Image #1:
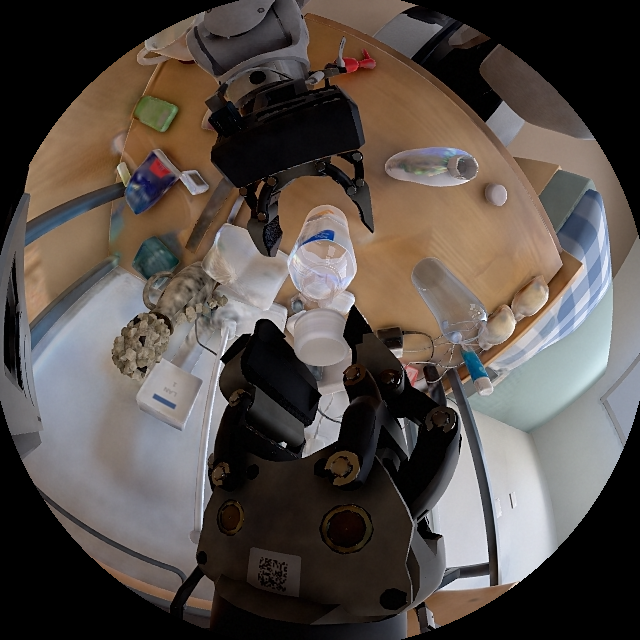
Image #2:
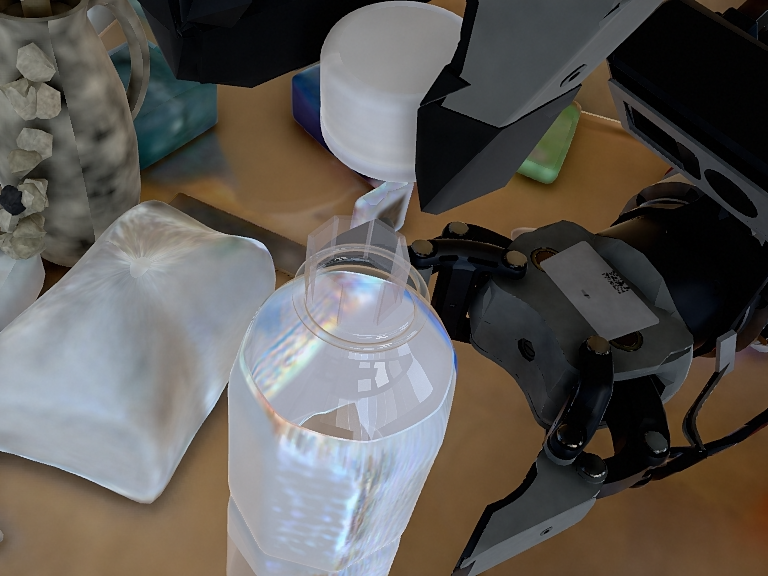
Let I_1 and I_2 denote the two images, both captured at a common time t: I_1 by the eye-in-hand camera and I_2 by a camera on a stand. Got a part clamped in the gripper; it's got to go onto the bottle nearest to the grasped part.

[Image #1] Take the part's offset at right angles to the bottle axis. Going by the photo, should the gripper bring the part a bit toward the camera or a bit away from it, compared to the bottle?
A bit away from the camera, 2.5 mm.
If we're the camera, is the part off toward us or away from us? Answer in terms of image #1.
toward us
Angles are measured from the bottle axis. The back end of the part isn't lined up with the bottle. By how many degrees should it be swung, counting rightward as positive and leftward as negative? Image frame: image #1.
-6°
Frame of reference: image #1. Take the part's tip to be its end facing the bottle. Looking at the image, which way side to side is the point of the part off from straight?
Left
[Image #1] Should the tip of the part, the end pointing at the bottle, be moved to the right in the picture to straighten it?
Yes
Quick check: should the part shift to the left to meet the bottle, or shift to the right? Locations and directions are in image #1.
It should shift to the left.
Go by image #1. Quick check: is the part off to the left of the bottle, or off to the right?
It's off to the right.
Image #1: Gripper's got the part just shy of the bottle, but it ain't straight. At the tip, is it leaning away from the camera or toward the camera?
Toward
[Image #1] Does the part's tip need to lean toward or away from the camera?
It needs to lean away from the camera.
